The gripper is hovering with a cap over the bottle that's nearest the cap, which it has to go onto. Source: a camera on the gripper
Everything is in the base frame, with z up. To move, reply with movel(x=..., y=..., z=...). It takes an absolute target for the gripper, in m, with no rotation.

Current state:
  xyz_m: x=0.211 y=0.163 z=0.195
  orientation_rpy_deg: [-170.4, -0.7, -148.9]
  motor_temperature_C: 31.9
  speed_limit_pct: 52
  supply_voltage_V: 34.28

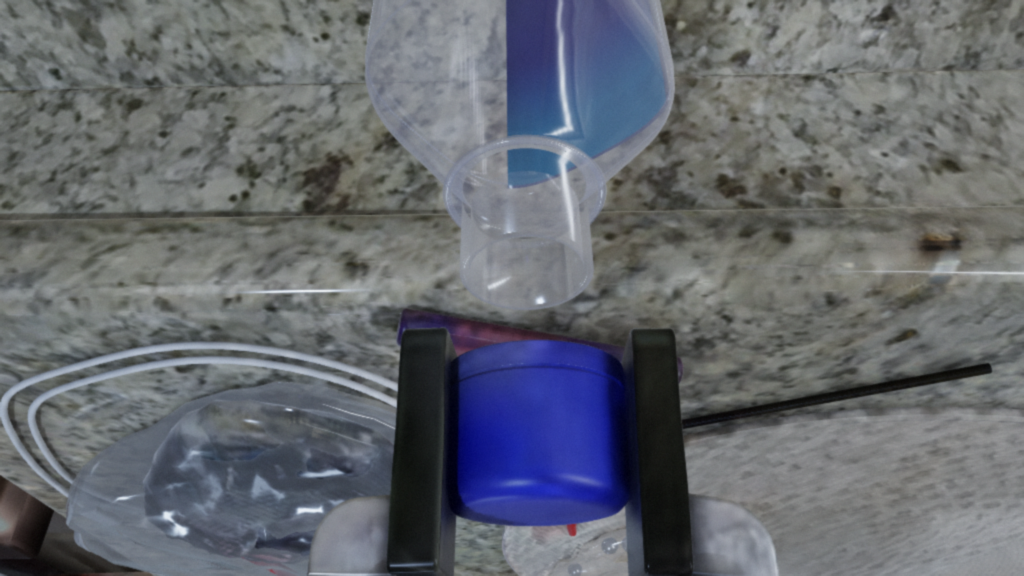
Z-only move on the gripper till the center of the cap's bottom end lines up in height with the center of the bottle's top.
movel(x=0.211, y=0.163, z=0.174)
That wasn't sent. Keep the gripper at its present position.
movel(x=0.211, y=0.163, z=0.195)
